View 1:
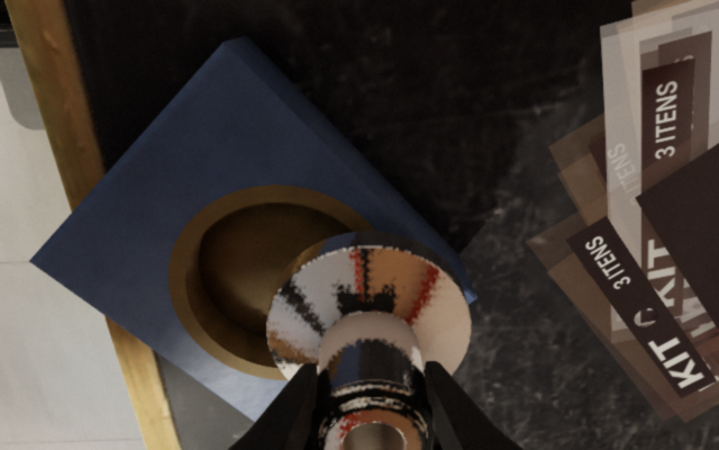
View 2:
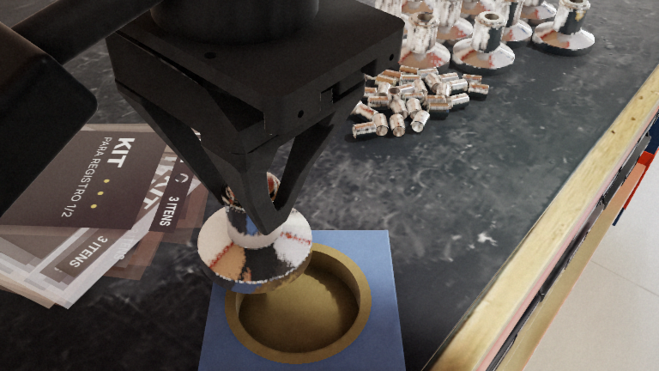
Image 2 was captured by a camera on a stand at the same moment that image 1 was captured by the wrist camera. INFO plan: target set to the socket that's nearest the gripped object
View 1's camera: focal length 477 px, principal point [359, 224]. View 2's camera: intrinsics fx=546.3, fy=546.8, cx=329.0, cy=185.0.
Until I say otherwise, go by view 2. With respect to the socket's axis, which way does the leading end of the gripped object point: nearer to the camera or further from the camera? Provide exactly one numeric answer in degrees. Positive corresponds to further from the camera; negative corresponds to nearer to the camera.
-0.9

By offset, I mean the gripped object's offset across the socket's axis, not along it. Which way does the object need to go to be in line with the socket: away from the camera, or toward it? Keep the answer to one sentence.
It needs to go toward the camera.

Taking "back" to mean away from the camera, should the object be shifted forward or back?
forward

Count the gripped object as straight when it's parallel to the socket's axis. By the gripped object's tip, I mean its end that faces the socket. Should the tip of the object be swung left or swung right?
It should be swung right.

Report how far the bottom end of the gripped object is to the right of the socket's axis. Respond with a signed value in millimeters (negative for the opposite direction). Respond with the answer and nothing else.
-19.0

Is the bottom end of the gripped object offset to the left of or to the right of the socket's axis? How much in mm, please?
left, 19.0 mm
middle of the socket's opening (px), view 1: [283, 292]
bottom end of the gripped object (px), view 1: [368, 318]
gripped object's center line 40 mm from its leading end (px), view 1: [372, 433]
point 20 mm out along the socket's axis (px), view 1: [274, 330]
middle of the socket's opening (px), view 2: [298, 296]
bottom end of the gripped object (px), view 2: [256, 248]
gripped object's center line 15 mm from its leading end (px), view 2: [254, 227]
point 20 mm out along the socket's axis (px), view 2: [297, 271]
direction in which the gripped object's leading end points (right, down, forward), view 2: [-0.04, 0.75, 0.66]
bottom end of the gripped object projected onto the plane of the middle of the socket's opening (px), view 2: [258, 270]
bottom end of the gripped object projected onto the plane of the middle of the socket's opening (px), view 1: [366, 285]
